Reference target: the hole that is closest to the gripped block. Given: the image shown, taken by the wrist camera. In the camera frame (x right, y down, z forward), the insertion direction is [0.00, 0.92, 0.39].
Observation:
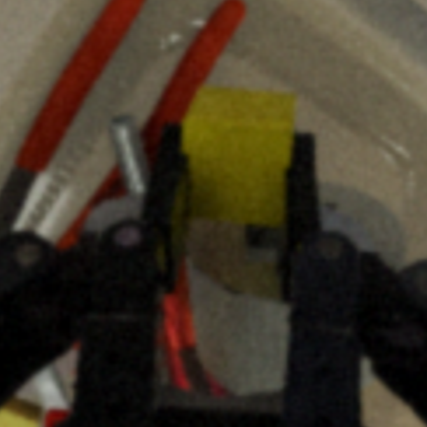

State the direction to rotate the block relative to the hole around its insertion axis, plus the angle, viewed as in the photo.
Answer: counterclockwise, 7°

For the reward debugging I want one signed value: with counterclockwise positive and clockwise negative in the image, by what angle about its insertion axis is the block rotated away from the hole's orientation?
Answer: -7°

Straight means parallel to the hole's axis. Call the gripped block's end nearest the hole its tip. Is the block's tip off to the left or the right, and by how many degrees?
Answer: The left, 5°

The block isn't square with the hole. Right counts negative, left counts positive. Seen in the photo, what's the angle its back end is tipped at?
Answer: -5°

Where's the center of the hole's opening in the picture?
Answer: [295, 231]

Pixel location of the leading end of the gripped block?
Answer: [237, 197]

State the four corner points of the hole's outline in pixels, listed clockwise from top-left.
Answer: [244, 207], [336, 203], [352, 257], [246, 262]

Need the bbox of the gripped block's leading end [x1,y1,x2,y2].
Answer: [180, 170, 288, 228]

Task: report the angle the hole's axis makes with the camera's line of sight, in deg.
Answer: 57°

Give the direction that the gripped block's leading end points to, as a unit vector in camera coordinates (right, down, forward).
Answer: [-0.09, 0.93, 0.37]

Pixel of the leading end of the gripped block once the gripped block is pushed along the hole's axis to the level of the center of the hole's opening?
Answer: [239, 232]

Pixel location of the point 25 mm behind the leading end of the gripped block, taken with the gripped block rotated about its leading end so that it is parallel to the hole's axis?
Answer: [233, 106]
